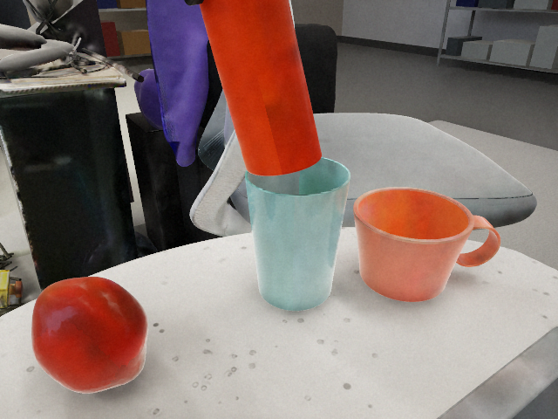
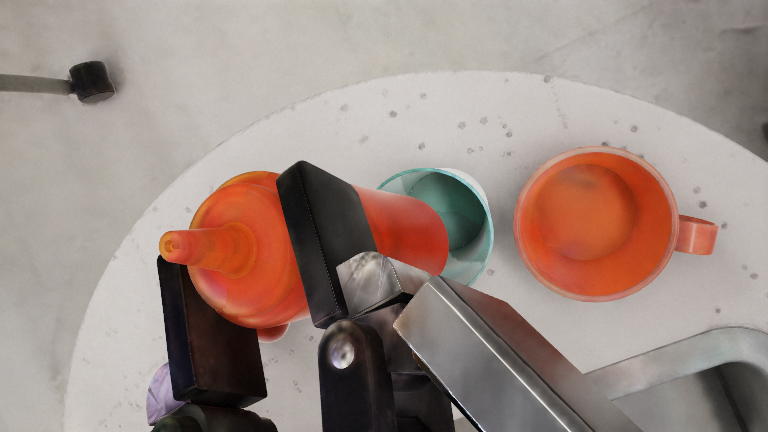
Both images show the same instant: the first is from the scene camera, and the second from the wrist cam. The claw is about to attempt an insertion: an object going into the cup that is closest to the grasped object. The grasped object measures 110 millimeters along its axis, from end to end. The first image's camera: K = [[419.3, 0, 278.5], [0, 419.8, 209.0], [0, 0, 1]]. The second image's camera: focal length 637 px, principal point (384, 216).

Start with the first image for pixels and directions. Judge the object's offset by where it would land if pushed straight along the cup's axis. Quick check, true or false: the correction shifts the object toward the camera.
False
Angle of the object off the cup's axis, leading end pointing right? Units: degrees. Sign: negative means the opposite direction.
10
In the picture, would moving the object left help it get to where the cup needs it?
No
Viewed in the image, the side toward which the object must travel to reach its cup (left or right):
Right
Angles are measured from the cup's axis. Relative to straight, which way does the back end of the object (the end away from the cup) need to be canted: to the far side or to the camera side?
Camera side
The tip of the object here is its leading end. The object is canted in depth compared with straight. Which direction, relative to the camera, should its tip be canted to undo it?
Away from the camera
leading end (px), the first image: (284, 163)
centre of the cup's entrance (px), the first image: (297, 173)
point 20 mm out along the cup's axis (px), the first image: (298, 130)
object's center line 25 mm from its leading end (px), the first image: (273, 106)
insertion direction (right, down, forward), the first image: [0.01, 0.88, 0.47]
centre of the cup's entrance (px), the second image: (424, 236)
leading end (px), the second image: (402, 245)
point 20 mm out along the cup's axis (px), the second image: (414, 246)
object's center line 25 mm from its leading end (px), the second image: (374, 250)
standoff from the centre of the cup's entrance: 6.2 mm
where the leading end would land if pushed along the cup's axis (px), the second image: (405, 242)
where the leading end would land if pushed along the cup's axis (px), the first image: (284, 176)
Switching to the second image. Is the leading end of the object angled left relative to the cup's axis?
no
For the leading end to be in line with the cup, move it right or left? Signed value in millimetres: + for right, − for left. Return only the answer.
6.6
